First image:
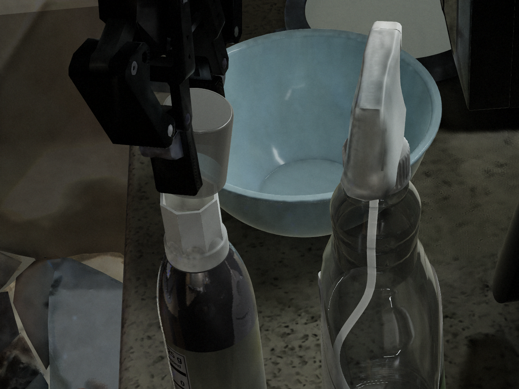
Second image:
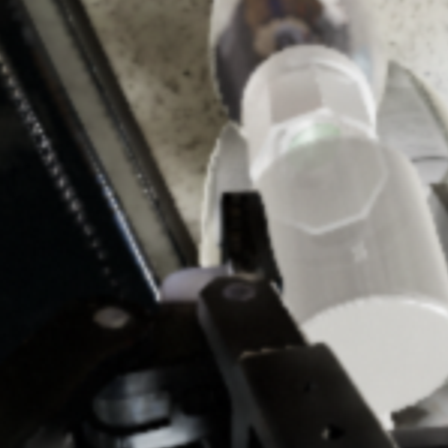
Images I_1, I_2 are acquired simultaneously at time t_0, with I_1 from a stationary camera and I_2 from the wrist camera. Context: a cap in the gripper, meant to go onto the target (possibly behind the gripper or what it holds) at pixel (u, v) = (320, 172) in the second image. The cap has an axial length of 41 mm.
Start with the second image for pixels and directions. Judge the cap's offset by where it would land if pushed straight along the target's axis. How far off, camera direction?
2 mm too far from the camera.
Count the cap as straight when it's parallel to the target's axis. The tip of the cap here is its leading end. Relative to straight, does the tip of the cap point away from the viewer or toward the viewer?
toward
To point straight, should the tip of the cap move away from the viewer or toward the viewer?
away
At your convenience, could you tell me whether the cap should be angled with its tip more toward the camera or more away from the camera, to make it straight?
Away
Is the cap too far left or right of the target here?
right
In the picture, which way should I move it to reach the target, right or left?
left
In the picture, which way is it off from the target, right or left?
right
